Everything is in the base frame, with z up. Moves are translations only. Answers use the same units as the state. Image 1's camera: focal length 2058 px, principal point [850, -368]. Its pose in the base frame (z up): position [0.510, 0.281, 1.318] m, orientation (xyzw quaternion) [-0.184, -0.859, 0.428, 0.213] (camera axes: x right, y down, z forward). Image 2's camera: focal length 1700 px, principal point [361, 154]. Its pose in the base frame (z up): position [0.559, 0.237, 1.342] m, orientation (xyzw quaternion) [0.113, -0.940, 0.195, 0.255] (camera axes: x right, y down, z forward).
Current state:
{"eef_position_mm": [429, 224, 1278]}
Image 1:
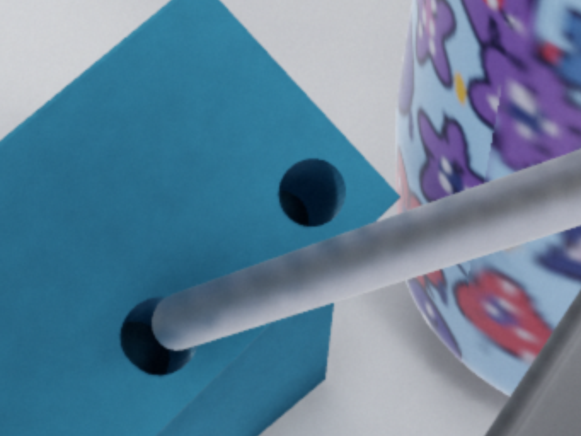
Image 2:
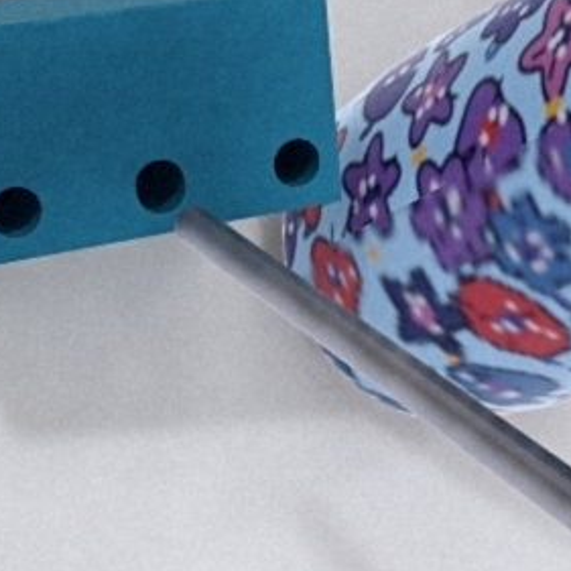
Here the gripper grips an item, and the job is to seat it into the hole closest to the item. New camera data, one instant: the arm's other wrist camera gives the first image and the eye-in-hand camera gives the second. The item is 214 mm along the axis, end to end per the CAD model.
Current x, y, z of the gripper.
[429, 224, 1278]
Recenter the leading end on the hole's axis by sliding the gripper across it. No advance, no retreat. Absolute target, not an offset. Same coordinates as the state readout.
[426, 223, 1279]
